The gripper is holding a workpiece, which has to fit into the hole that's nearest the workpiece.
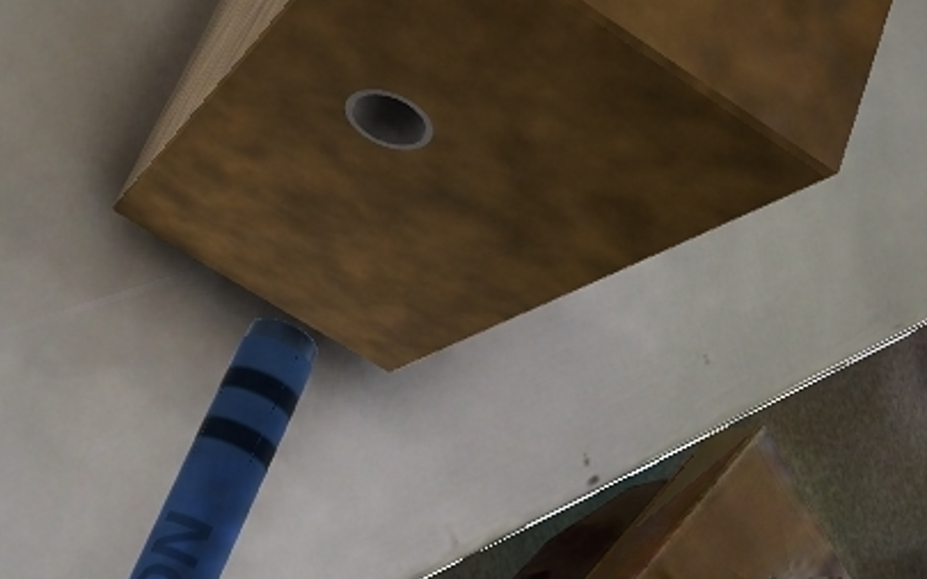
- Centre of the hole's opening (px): x=388, y=120
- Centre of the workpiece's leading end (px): x=285, y=335
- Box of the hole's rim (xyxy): [352, 94, 425, 145]
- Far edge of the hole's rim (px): x=379, y=140
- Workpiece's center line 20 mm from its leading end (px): x=207, y=506
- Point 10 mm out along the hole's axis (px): x=356, y=191
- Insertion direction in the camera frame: [0.41, -0.86, 0.30]
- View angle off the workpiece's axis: 67 deg
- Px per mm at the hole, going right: 8.8
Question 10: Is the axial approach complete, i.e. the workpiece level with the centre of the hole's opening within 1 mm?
No
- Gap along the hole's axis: 31.5 mm
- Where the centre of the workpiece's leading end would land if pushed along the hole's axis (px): x=394, y=93
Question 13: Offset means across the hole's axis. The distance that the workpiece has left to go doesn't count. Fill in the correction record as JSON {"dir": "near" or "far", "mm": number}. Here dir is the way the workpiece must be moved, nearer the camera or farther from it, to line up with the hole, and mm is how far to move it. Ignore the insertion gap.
{"dir": "far", "mm": 5.2}
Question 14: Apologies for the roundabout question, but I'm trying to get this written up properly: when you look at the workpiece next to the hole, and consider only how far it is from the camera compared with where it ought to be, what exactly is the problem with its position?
It's too close to the camera
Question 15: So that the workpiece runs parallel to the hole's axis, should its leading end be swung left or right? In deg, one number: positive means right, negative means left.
0
